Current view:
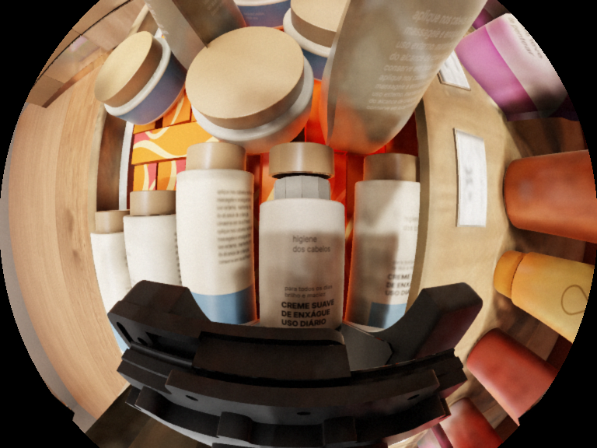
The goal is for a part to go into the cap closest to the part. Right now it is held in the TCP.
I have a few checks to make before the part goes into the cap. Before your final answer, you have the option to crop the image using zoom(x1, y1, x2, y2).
zoom(190, 150, 430, 390)
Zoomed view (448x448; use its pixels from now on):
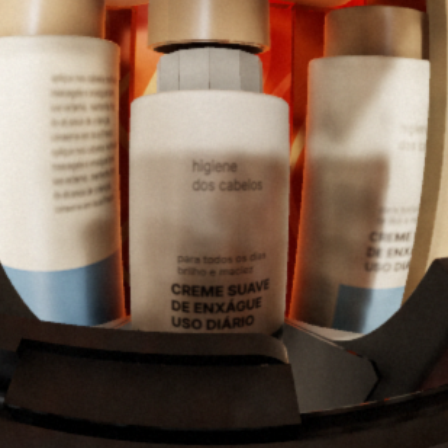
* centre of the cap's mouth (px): (208, 50)
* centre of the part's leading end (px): (209, 63)
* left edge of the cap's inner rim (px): (153, 50)
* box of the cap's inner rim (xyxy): [153, 42, 263, 56]
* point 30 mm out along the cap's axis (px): (207, 131)
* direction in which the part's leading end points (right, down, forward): [0.01, -1.00, 0.07]
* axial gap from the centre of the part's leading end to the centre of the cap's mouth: 5 mm
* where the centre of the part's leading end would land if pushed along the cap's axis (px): (209, 51)

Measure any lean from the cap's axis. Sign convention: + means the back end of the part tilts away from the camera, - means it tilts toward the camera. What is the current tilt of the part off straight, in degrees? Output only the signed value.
-10

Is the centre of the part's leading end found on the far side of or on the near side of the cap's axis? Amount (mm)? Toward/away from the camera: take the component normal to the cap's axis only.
Can't tell exactly from this view: somewhere between 14 mm to the near side and 5 mm to the far side. A closer look or another angle would help.
